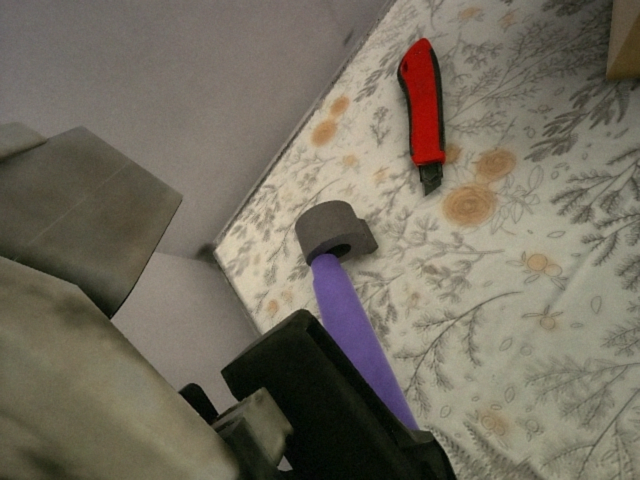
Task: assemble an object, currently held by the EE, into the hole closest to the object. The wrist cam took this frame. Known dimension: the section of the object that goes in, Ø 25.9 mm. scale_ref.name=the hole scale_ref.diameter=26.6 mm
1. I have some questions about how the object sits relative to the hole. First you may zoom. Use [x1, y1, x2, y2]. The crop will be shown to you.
[230, 200, 390, 360]
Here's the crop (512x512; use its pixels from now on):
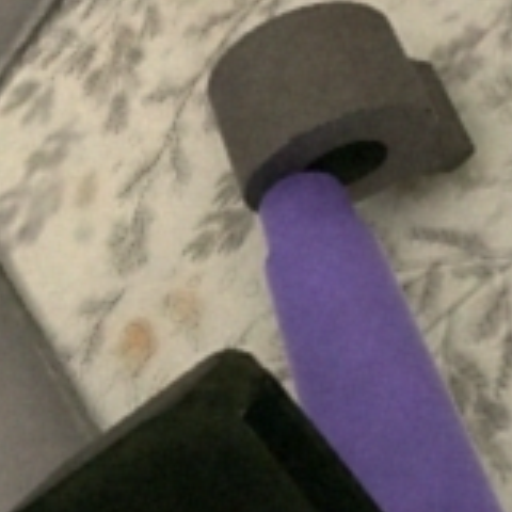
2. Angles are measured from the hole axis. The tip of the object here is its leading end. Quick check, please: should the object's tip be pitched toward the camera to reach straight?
Yes
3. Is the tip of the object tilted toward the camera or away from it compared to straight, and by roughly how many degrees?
Away from the camera, 20°
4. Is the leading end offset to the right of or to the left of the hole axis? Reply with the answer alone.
Left
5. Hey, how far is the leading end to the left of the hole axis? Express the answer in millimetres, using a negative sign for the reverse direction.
14
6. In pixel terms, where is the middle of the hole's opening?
(343, 167)
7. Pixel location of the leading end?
(302, 203)
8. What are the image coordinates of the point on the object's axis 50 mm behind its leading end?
(356, 353)
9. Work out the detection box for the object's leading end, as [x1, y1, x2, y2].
[258, 169, 344, 234]
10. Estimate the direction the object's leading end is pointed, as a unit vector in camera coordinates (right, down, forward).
[-0.24, -0.62, 0.75]
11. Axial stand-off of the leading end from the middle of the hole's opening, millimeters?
5 mm
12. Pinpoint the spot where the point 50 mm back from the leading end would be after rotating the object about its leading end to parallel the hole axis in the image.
(369, 378)
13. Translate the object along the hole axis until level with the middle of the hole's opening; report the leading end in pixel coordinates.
(296, 187)
